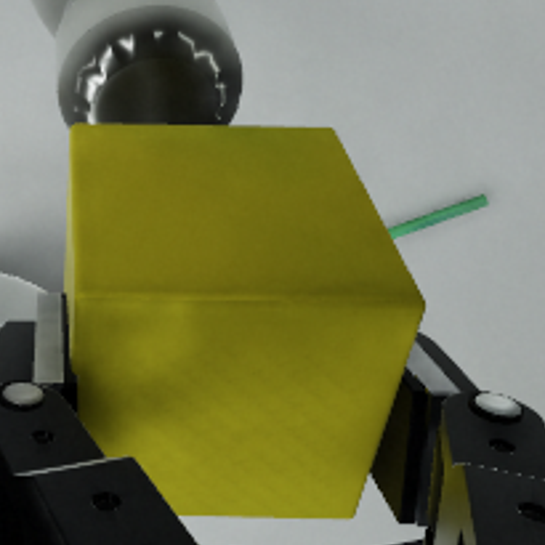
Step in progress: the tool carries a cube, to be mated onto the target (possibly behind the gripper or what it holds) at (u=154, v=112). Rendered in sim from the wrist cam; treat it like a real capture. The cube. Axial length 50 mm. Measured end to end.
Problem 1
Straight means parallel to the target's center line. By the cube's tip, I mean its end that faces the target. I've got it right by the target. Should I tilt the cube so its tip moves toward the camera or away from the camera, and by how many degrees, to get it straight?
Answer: Tip toward the camera, 7°
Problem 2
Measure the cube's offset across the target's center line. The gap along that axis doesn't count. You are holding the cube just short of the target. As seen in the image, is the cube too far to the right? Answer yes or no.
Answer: Yes
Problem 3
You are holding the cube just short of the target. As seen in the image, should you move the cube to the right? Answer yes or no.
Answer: No
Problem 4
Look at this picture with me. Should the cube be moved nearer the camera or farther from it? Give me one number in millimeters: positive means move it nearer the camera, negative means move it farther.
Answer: +7 mm
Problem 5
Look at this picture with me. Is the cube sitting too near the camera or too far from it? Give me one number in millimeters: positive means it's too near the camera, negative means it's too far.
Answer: -7 mm
